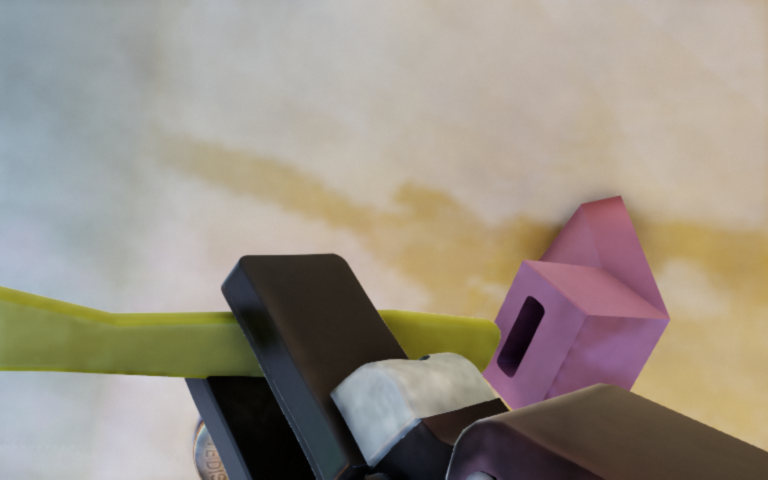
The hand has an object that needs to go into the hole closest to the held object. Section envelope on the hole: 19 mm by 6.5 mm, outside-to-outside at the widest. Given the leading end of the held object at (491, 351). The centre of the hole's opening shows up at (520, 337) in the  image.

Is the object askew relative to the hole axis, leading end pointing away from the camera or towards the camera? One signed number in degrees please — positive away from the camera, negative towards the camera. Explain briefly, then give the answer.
Leading end at (491, 351)
50 mm back along its center line: (284, 344)
If it were straight, that would be at (273, 348)
The difference has a component of 10.4 px towards the camera
At about 2.59 px/mm, that's 10.4 / 2.59 = 4.0 mm
Its rear end leans asin(4.0 / 50) = 5° that way, so its leading end points away from the camera
Answer: 5

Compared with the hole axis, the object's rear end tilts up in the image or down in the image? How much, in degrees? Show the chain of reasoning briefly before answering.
Leading end at (491, 351)
50 mm back along its center line: (284, 344)
If it were straight, that would be at (273, 348)
The difference has a component of 4.3 px up in the image
At about 5.98 px/mm, that's 4.3 / 5.98 = 0.7 mm
Its rear end leans asin(0.7 / 50) = 1° that way, so its leading end points down in the image
Answer: up, 1°

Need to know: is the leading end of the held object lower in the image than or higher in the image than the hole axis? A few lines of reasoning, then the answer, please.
Leading end at (491, 351), hole at (520, 337)
Gap along the axis ≈ 10.8 mm
Pushed straight in, it lands at (528, 351)
Its miss has a component of 14.2 px down in the image
Scale that way ≈ 4.61 px/mm
Offset = 14.2 / 4.61 = 3.1 mm
Answer: lower

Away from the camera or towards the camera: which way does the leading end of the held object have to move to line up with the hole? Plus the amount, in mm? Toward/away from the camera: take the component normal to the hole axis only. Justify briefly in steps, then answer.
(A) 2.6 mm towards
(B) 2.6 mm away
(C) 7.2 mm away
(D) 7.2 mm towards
Leading end at (491, 351), hole at (520, 337)
Gap along the axis ≈ 10.8 mm
Pushed straight in, it lands at (528, 351)
Its miss has a component of 8.4 px towards the camera
Scale that way ≈ 3.27 px/mm
Offset = 8.4 / 3.27 = 2.6 mm
Answer: B

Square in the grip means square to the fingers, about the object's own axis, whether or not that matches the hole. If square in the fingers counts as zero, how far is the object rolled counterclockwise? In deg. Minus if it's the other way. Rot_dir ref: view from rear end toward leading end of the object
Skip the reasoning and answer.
19
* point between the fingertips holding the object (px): (259, 303)
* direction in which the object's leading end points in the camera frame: [0.78, 0.12, 0.61]
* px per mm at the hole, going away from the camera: 3.2
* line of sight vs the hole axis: 46°
